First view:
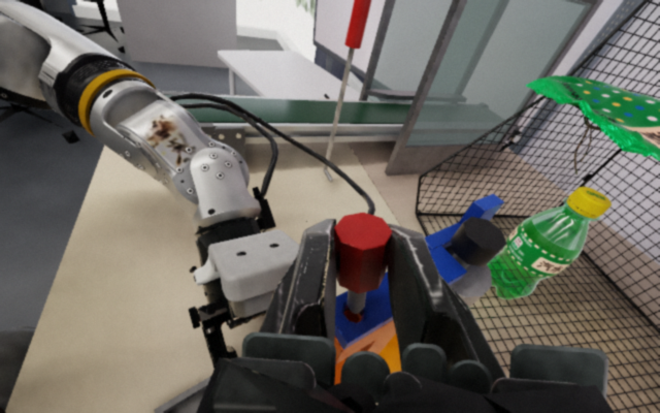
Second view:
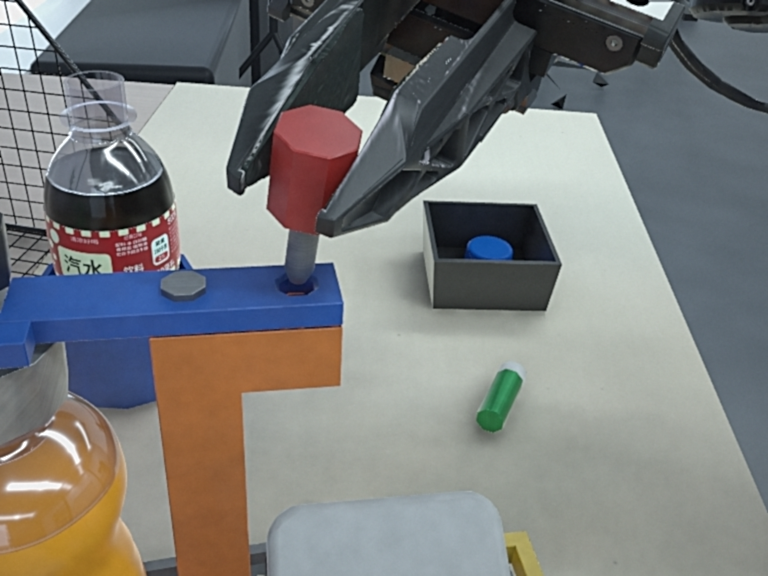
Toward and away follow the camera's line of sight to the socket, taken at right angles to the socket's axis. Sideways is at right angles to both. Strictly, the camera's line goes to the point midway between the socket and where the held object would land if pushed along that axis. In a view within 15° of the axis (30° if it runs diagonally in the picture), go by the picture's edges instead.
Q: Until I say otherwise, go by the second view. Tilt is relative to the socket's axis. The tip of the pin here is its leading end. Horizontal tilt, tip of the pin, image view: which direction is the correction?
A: Right

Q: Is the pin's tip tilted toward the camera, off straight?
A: No.
